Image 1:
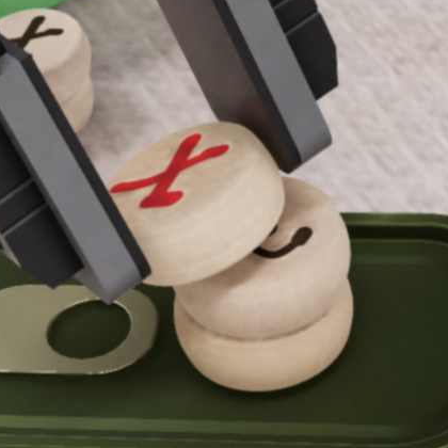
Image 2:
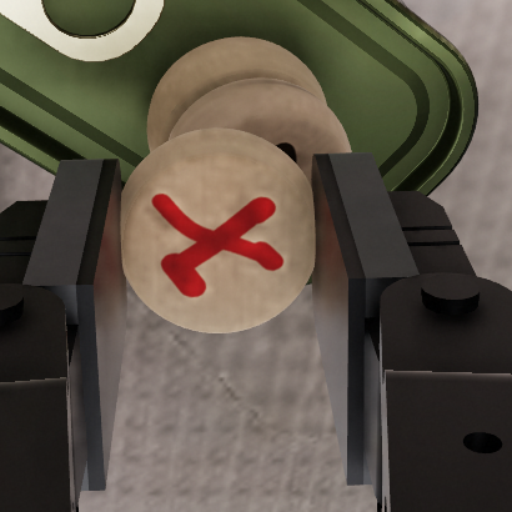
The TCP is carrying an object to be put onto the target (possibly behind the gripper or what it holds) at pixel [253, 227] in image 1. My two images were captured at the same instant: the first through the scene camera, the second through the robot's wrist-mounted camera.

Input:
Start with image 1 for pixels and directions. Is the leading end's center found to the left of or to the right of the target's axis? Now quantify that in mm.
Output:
6 mm left
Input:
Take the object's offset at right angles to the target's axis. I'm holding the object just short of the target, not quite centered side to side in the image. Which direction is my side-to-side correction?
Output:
Rightward.
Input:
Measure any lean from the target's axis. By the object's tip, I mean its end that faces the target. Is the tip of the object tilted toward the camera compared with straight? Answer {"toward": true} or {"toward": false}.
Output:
{"toward": true}
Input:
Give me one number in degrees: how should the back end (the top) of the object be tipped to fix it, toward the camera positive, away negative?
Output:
+10°
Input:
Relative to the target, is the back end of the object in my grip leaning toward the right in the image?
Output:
No
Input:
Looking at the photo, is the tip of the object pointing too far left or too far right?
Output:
It's pointing too far right.
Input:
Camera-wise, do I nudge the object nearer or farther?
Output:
farther
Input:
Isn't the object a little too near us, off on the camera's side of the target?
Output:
Yes
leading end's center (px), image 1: (206, 232)
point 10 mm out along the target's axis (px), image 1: (243, 171)
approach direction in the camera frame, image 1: [0.15, 0.73, 0.66]
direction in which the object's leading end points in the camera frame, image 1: [0.42, 0.76, 0.50]
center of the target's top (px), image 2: (265, 193)
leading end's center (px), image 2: (217, 215)
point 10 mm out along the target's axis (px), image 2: (283, 240)
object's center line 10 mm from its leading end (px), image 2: (218, 246)
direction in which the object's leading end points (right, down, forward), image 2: [0.00, -0.29, 0.96]
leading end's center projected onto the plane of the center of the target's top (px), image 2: (212, 199)
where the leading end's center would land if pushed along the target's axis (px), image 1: (210, 250)
